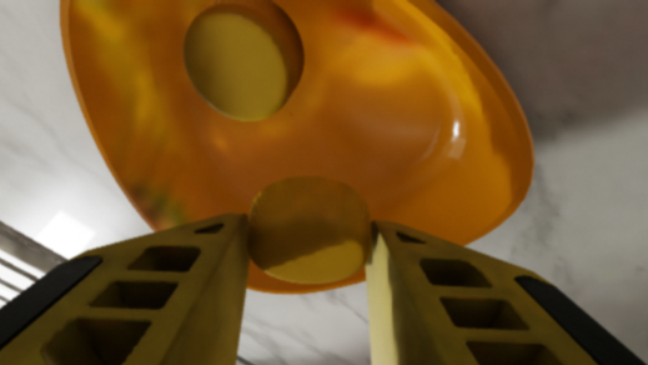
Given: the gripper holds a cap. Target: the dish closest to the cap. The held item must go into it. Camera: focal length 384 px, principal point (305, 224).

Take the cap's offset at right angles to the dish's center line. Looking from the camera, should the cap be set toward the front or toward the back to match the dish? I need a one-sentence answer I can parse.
It should be set toward the front.
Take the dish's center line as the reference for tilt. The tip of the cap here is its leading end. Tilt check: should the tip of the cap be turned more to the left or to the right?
right
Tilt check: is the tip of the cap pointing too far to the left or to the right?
left
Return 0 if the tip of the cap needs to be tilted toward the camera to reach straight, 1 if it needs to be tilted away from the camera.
1
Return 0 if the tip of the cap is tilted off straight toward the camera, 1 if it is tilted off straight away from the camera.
0
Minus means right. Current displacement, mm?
-11.5 mm
